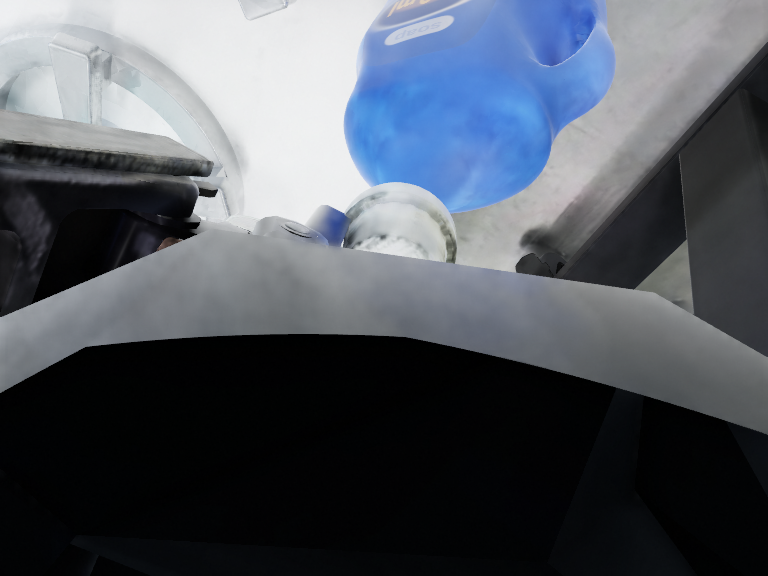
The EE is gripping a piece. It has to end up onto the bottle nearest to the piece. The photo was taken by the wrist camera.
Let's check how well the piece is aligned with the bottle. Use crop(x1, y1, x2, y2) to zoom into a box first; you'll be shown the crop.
crop(290, 120, 510, 340)
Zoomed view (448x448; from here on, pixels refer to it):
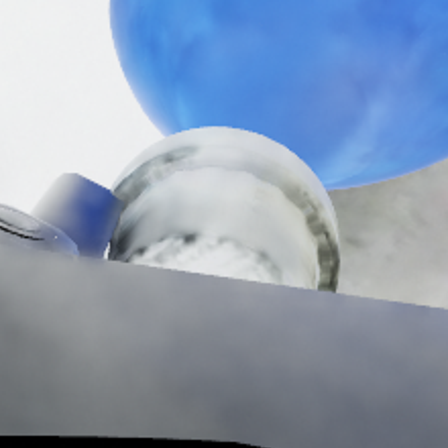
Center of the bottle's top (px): [300, 119]
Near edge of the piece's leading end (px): [256, 131]
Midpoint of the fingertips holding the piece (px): [179, 330]
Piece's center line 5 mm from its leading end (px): [215, 259]
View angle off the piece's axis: 20 degrees
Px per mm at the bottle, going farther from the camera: 7.1
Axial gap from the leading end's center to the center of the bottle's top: 25.1 mm
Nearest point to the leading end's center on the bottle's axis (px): [252, 251]
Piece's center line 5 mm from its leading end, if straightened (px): [206, 272]
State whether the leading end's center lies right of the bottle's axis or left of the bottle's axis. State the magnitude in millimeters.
3.6 mm left
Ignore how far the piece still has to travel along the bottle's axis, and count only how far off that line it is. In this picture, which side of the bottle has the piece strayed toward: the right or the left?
It has strayed toward the left.
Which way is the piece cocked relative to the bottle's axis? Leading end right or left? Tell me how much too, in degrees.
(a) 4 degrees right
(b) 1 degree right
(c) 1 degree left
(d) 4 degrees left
d
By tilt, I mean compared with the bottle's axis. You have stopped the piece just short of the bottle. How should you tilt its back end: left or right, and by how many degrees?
Left, 4°
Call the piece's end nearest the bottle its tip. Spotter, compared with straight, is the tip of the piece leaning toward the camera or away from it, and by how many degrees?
Away from the camera, 20°
